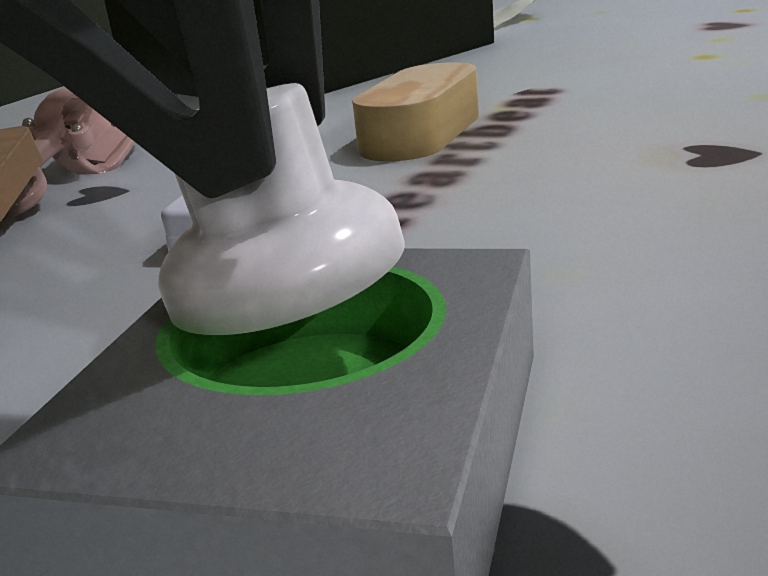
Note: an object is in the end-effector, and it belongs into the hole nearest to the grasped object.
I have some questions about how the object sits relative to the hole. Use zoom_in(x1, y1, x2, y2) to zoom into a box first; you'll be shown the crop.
zoom_in(50, 60, 510, 520)
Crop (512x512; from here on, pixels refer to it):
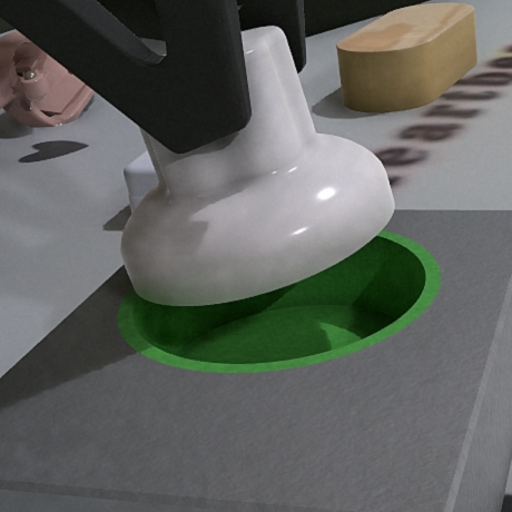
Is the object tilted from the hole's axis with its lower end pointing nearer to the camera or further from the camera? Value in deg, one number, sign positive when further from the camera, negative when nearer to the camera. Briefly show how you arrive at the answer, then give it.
Lower end at [264, 240]
10 mm back along its center line: [247, 191]
If it were straight, that would be at [256, 189]
The difference has a component of 0.8 px further from the camera
At about 1.88 px/mm, that's 0.8 / 1.88 = 0.4 mm
Its back end leans asin(0.4 / 10) = 2° that way, so its lower end points nearer to the camera
Answer: -2
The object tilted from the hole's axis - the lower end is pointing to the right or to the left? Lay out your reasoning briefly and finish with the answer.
Lower end at [264, 240]
10 mm back along its center line: [247, 191]
If it were straight, that would be at [256, 189]
The difference has a component of 9.0 px to the left
At about 5.58 px/mm, that's 9.0 / 5.58 = 1.6 mm
Its back end leans asin(1.6 / 10) = 9° that way, so its lower end points to the right
Answer: Right
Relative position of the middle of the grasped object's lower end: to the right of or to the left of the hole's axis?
Left
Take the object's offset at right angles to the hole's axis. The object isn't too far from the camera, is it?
Yes, it is.
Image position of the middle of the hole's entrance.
[280, 287]
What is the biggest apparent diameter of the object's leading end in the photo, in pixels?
273
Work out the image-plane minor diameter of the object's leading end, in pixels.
93
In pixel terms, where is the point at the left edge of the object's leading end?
[134, 281]
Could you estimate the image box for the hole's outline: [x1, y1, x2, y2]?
[133, 229, 425, 363]
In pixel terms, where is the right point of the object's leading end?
[393, 199]
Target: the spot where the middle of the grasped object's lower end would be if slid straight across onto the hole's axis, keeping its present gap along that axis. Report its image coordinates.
[276, 262]
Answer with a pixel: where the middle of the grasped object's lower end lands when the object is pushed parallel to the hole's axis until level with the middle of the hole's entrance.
[268, 264]
